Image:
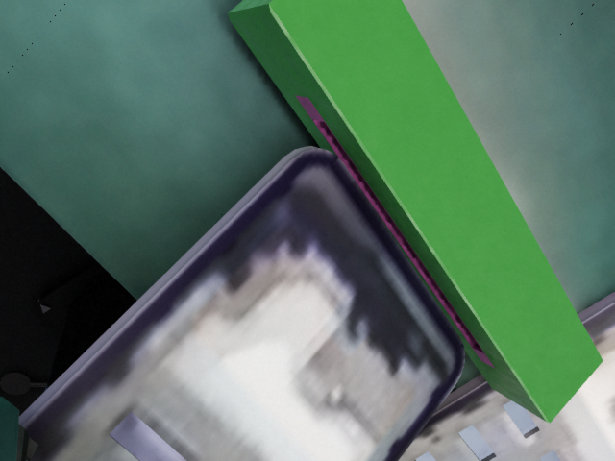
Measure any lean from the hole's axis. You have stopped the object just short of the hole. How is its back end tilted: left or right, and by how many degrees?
Right, 3°

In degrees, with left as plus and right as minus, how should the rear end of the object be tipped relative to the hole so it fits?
+3°

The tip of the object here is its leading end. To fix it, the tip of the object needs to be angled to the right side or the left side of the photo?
It needs to be angled to the right side.

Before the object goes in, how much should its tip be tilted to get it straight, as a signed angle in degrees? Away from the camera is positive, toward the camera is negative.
-7°

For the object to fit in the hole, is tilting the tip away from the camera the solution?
No

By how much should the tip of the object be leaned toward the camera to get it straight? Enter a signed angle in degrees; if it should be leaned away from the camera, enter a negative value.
7°
